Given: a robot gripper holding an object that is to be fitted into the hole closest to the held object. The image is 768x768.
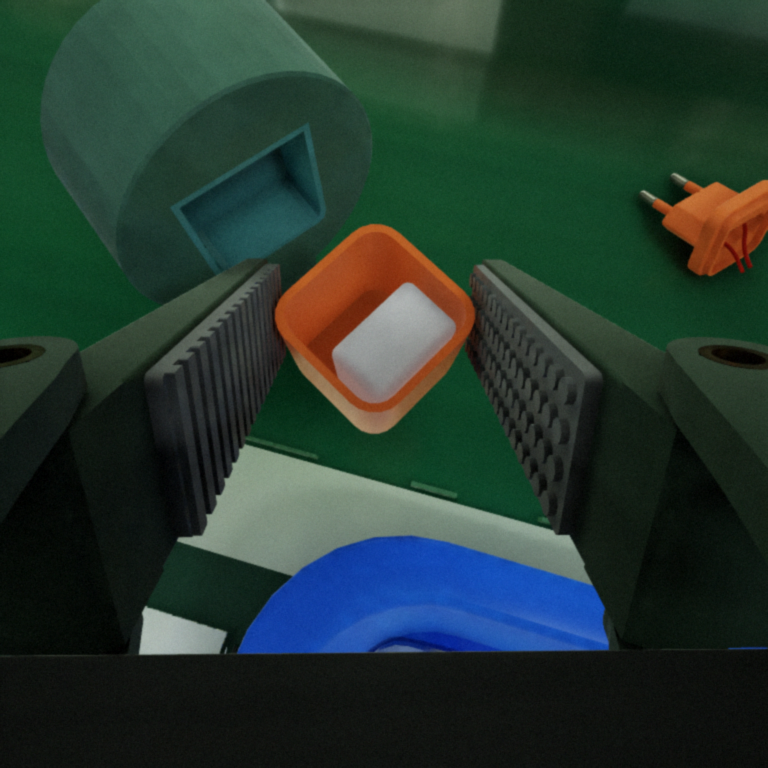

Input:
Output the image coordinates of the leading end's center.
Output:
(326, 292)
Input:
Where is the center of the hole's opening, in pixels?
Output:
(260, 212)
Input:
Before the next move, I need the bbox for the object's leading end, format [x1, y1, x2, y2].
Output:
[270, 219, 368, 351]
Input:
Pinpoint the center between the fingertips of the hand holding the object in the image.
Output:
(375, 311)
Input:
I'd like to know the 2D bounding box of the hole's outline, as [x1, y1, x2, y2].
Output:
[179, 131, 322, 279]
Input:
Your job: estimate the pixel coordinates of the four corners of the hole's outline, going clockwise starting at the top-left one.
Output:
(179, 208), (303, 131), (322, 216), (225, 279)
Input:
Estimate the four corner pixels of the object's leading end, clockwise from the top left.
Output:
(270, 305), (366, 219), (368, 283), (294, 351)
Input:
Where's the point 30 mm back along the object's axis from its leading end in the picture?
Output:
(417, 379)
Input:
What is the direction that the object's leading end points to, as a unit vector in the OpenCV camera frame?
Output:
[-0.71, -0.69, 0.15]
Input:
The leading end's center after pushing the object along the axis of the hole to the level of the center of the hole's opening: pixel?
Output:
(256, 205)
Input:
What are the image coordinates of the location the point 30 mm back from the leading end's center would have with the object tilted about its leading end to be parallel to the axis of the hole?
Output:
(404, 388)
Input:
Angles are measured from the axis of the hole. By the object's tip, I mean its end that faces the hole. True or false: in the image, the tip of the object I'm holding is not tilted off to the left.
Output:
False
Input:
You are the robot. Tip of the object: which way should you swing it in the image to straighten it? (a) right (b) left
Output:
a
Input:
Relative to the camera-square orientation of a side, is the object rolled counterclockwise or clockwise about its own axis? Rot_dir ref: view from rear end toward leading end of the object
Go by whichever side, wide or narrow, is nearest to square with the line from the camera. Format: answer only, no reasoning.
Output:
Clockwise
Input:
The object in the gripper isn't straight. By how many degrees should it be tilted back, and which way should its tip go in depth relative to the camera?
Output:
5°, tip away from the camera
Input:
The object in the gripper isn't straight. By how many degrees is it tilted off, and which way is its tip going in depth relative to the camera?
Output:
5°, tip toward the camera
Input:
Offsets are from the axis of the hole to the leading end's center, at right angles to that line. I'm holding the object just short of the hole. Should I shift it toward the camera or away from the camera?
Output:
I should shift it away from the camera.
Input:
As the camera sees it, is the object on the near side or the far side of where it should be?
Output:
the near side
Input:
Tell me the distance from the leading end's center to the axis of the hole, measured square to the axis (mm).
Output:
3 mm
